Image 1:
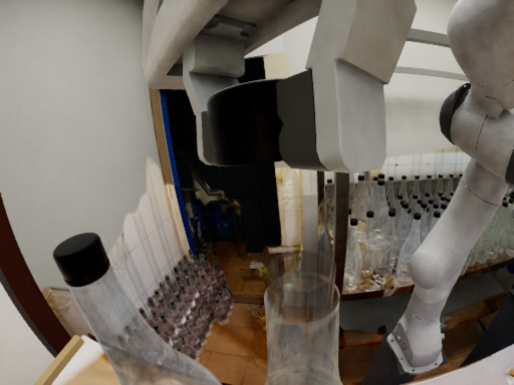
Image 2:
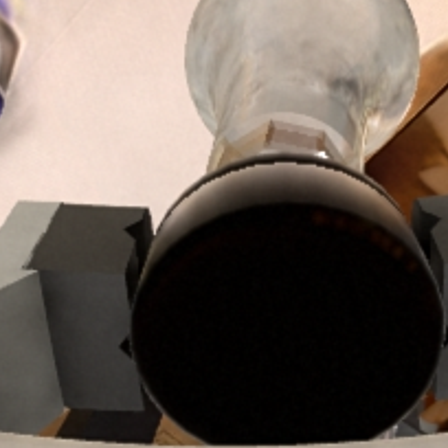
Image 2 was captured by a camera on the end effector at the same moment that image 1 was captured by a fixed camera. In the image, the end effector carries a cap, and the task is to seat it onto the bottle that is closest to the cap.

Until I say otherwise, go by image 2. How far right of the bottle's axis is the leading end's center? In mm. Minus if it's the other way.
1.9
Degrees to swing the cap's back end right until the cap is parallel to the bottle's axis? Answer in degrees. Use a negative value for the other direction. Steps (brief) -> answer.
Leading end at (284, 273)
10 mm back along its center line: (286, 314)
If it were straight, that would be at (278, 313)
The difference has a component of 8.0 px right
At about 10.08 px/mm, that's 8.0 / 10.08 = 0.8 mm
Its back end leans asin(0.8 / 10) = 5° that way, so its leading end points left
Answer: -5
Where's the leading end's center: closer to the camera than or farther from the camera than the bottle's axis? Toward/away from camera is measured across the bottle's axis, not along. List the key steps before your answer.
Image 2: leading end at (284, 273), bottle at (279, 210)
Image 1: leading end at (271, 155), bottle at (301, 268)
Let g be the gap along the axis, d the offset away from image 2's camera, and s the offset to the right in image 2
s ≈ 1.9 mm
In image 2 it looks 7.1 mm out along the axis: 0.35 g + 0.94 d - 0.02 s = 7.1
In image 1 it looks 29.1 mm out along the axis: 0.8 g + 0.34 d + 0.5 s = 29.1
Solving: g = 38.0 mm, d = -6.5 mm
Answer: Closer
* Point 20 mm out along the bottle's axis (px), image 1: (299, 213)
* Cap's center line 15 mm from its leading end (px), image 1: (263, 100)
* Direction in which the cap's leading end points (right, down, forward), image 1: [0.14, 0.96, 0.24]
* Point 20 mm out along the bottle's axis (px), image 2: (270, 259)
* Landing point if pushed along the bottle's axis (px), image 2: (297, 174)
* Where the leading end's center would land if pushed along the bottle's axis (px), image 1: (281, 272)
